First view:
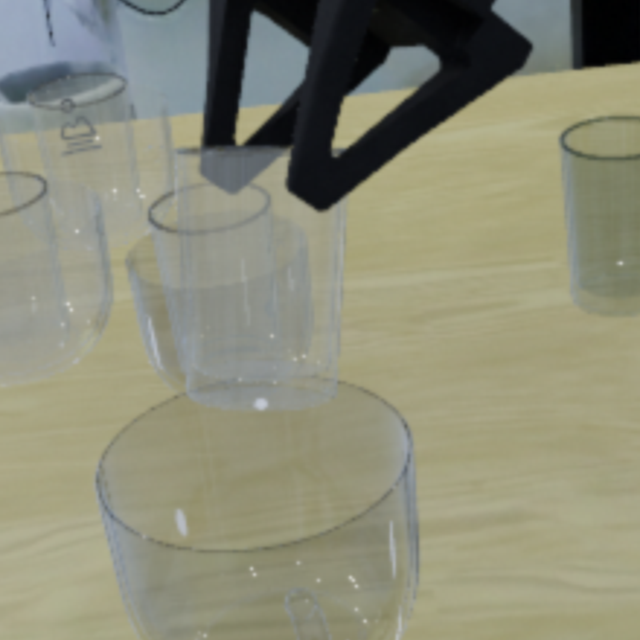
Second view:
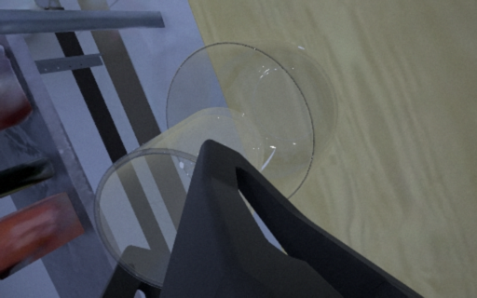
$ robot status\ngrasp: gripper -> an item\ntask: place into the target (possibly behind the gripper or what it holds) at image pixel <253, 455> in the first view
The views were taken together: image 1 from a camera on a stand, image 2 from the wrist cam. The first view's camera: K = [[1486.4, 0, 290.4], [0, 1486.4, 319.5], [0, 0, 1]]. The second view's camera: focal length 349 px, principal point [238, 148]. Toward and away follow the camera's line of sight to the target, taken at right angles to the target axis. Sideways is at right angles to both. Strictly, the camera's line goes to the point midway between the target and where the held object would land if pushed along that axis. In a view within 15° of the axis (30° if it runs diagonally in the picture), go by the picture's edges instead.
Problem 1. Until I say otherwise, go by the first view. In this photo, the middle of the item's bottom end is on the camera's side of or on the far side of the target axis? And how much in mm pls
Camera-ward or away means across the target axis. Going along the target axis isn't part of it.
far side, 3 mm
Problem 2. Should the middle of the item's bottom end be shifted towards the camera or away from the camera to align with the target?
towards
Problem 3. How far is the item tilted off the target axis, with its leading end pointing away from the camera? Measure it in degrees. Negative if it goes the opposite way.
-19.6
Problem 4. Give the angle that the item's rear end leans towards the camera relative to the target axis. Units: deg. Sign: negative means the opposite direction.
-19.6
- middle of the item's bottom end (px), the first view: [262, 397]
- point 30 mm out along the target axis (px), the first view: [241, 374]
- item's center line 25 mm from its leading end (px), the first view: [262, 318]
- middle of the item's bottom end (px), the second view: [220, 149]
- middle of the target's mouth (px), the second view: [231, 132]
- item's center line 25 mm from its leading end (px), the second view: [208, 166]
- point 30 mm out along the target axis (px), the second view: [200, 148]
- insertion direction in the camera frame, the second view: [0.52, -0.31, 0.80]
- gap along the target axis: 19 mm
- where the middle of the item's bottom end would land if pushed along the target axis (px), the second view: [238, 139]
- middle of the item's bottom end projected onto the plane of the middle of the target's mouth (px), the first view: [269, 448]
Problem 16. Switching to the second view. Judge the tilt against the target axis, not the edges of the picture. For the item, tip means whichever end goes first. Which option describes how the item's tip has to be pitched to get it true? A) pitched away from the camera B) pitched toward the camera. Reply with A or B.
B
